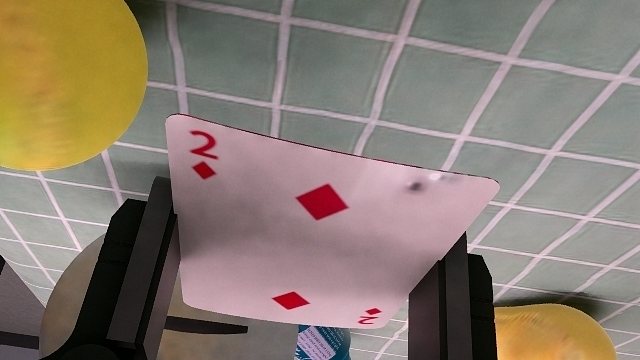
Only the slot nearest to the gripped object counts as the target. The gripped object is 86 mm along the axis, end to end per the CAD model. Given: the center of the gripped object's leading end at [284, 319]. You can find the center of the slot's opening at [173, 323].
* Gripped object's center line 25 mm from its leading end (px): [294, 287]
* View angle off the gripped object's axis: 19°
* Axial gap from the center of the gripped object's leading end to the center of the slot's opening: 81 mm
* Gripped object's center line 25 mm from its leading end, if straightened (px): [292, 290]

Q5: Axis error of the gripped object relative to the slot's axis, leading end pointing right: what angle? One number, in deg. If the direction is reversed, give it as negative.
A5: -1

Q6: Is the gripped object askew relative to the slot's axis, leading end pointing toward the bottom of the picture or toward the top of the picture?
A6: Down

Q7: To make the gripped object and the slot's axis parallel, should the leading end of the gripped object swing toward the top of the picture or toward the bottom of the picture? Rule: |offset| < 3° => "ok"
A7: ok

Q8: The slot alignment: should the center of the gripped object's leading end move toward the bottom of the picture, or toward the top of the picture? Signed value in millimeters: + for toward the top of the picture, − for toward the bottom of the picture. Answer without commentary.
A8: 21
